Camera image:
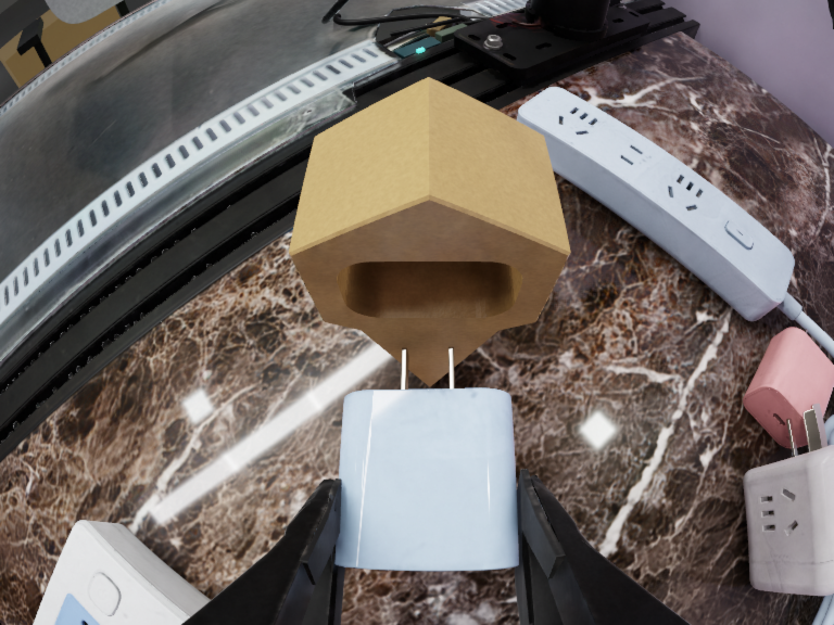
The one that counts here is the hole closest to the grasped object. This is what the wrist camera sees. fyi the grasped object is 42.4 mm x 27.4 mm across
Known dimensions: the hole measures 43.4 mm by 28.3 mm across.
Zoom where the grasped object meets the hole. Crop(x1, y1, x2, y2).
crop(230, 140, 710, 620)
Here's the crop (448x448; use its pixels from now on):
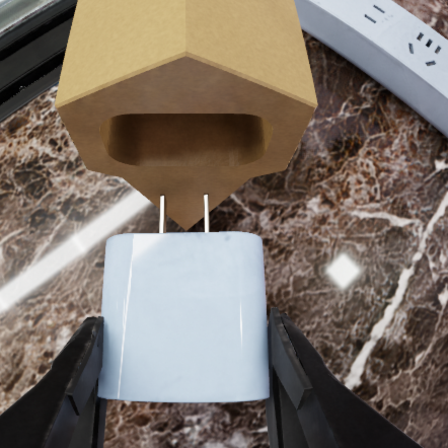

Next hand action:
Tilt the grasped object's tail end 4° away from the camera, pivoting on its leading end. Turn it 3° clockwise, as seen from its tail end. Shift the grasped object 20.6 mm toward the camera. Then slide it straight in.

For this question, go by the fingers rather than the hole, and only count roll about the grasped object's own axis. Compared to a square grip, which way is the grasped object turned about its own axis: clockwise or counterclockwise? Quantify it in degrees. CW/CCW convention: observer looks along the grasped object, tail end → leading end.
4° counterclockwise

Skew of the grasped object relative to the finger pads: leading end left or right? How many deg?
1° right

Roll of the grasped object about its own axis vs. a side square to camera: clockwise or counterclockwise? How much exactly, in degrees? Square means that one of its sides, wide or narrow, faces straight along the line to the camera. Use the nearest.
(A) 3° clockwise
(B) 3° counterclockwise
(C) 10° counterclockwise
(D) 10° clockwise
B

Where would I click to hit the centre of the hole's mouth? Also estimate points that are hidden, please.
[186, 142]

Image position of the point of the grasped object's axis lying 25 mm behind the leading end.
[184, 279]

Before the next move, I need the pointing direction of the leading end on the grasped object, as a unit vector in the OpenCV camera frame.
[0.01, -0.87, 0.49]

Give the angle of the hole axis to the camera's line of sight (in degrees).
62

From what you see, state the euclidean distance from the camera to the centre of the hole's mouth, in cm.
10.5 cm

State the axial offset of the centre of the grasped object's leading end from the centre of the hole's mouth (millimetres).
7.0

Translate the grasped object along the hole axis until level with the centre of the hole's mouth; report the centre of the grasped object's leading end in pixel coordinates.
[184, 175]
